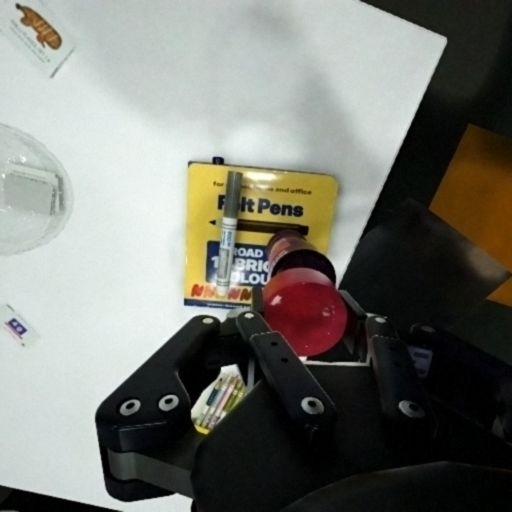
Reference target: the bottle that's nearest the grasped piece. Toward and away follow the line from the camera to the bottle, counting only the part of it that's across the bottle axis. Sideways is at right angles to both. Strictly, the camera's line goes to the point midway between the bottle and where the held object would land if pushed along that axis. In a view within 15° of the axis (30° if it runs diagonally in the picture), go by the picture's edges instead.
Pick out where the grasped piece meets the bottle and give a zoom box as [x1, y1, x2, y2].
[230, 230, 360, 360]
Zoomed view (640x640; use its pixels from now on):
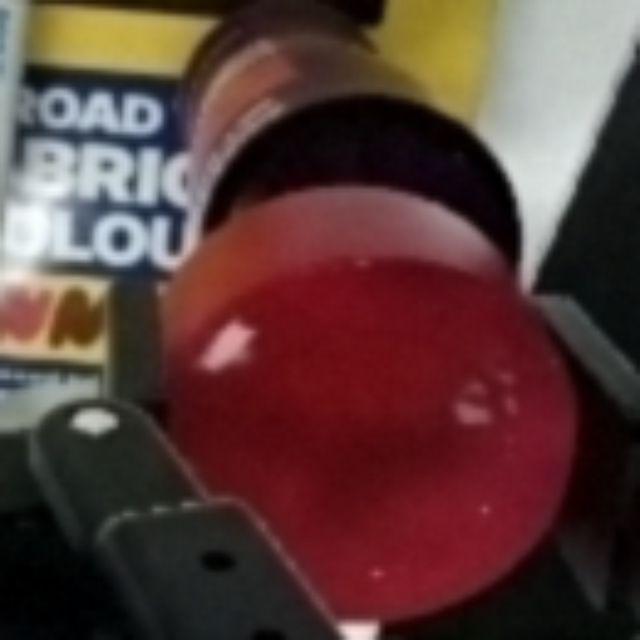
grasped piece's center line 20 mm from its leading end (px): (363, 454)
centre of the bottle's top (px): (375, 280)
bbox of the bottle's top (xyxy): [229, 141, 519, 412]
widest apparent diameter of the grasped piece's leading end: 390 px
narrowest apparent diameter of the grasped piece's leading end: 336 px
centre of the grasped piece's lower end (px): (337, 362)
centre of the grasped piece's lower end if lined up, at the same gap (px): (408, 344)
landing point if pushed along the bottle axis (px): (312, 297)
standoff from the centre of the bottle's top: 21.6 mm
